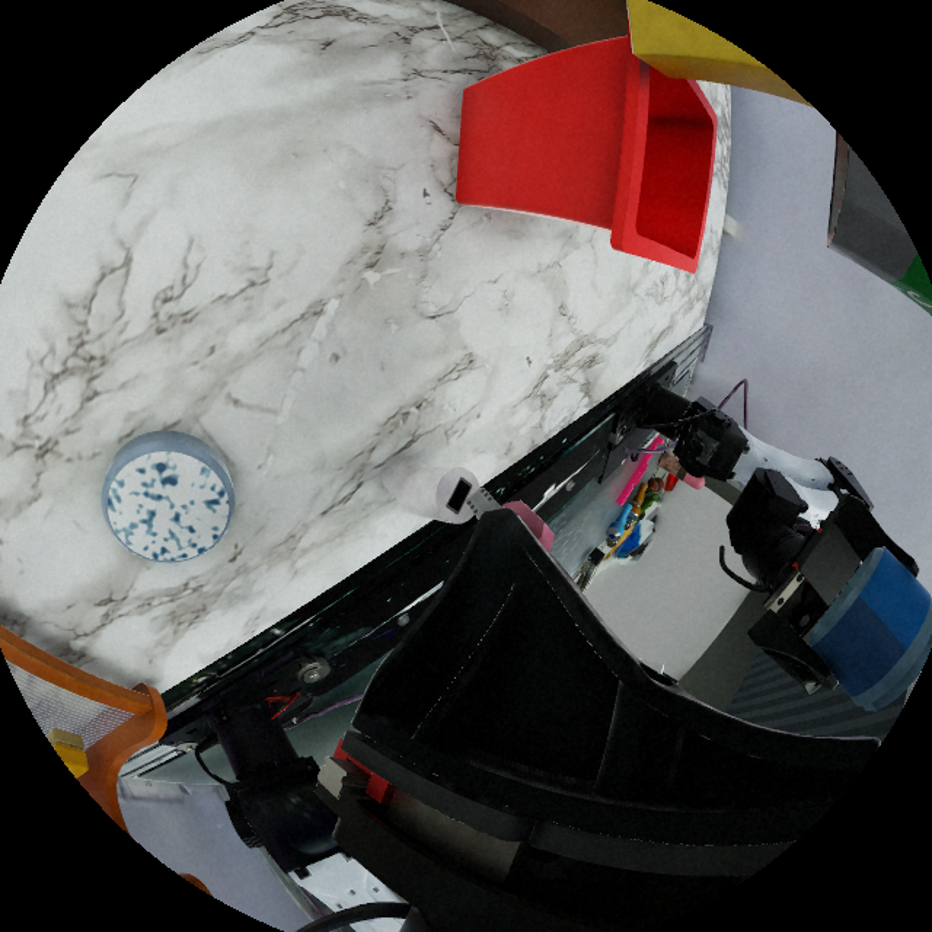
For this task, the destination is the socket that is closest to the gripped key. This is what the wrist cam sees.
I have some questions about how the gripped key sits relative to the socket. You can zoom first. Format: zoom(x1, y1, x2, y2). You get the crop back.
zoom(390, 410, 540, 560)
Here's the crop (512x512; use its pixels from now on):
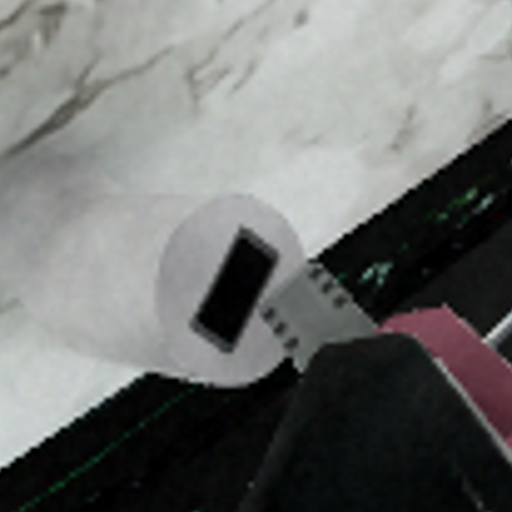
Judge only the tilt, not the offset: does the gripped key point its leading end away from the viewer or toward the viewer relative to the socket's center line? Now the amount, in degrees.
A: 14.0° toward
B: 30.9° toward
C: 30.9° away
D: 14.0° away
D
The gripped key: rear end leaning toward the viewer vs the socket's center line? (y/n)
yes
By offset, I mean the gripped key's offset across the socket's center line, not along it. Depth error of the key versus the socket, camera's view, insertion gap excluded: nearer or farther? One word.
nearer
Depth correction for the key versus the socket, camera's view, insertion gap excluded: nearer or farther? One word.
farther
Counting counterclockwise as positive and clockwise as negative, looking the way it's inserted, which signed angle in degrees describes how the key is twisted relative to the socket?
-8.2°
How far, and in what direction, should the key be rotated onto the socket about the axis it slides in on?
8.2 degrees counterclockwise
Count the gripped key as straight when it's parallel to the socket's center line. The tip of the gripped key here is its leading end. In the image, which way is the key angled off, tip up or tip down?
Tip up
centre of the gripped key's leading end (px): (285, 284)
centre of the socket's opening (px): (236, 290)
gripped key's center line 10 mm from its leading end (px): (313, 318)
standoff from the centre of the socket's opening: 14.2 mm
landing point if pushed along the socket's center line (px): (221, 278)
